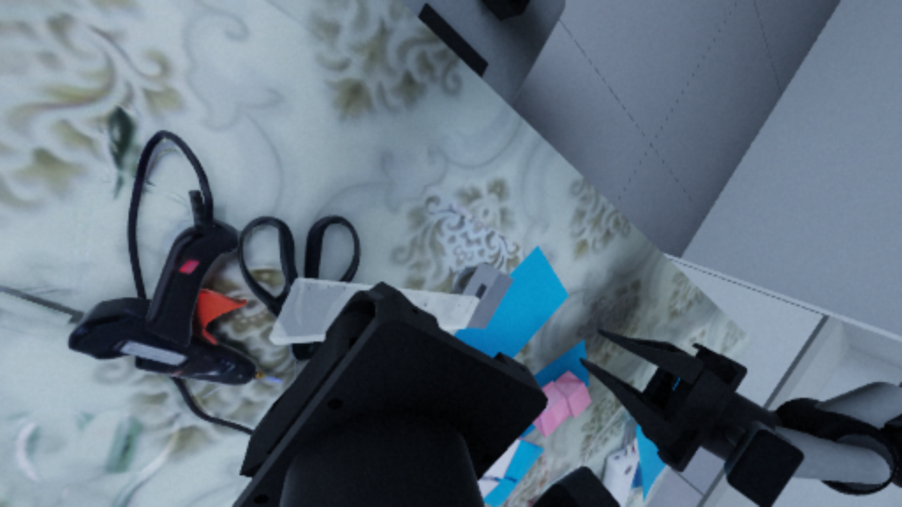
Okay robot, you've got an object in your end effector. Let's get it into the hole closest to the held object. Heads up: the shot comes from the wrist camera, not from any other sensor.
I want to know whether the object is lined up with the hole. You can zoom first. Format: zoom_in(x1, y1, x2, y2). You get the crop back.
zoom_in(380, 220, 560, 400)
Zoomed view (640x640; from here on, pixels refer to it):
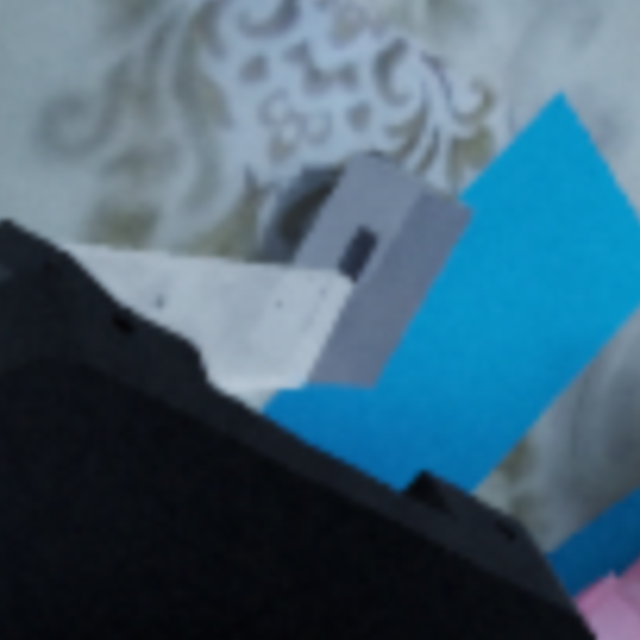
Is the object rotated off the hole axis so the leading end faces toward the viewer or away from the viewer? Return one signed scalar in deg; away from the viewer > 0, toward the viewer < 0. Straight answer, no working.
3
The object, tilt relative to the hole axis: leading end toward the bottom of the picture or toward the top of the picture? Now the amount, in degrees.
Up, 3°
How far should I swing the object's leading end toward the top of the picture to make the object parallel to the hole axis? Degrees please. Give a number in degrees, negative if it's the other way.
-3
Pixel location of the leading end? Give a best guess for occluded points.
x=320, y=330
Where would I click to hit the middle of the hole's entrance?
x=339, y=285
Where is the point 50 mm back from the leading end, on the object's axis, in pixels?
x=225, y=329
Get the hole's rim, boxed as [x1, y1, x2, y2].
[299, 224, 381, 346]
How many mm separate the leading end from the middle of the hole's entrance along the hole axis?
Can't tell exactly from this far: roughly 0 to 30 mm. A closer look would settle it.
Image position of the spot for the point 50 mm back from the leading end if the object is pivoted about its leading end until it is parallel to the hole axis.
x=215, y=315
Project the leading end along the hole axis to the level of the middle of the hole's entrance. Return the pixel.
x=324, y=330
